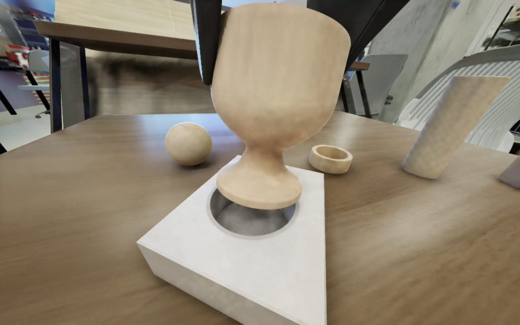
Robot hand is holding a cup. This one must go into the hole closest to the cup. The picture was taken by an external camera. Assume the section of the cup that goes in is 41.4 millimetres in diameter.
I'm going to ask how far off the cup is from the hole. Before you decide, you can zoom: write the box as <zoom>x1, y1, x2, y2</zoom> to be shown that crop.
<zoom>100, 0, 420, 320</zoom>
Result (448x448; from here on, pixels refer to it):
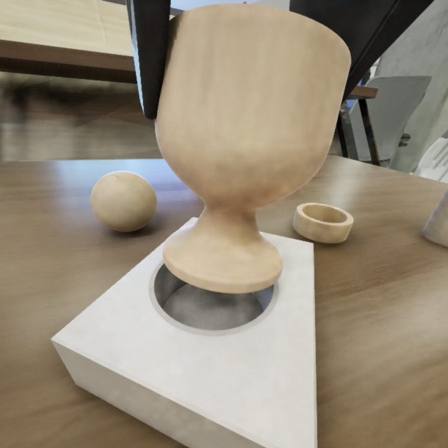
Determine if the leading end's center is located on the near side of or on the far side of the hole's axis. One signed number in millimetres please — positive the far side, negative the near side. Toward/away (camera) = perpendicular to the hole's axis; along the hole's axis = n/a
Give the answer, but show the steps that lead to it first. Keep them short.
Leading end at [222, 256], hole at [215, 276]
Gap along the axis ≈ 10.2 mm
Pushed straight in, it lands at [221, 278]
Its miss has a component of 1.4 px to the near side
Scale that way ≈ 1.84 px/mm
Offset = 1.4 / 1.84 = 0.8 mm
Answer: -0.8
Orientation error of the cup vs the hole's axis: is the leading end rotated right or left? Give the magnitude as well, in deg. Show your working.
Leading end at [222, 256]
50 mm back along its center line: [248, 94]
If it were straight, that would be at [233, 87]
The difference has a component of 17.1 px right
At about 3.91 px/mm, that's 17.1 / 3.91 = 4.4 mm
Its upper end leans asin(4.4 / 50) = 5° that way, so its leading end points left
Answer: left, 5°
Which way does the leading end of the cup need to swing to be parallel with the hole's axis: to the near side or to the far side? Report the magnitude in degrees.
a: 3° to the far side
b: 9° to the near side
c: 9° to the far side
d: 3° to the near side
c
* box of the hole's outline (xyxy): [154, 244, 273, 330]
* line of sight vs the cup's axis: 63°
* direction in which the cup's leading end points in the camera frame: [-0.14, 0.93, 0.33]
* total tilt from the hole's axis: 11°
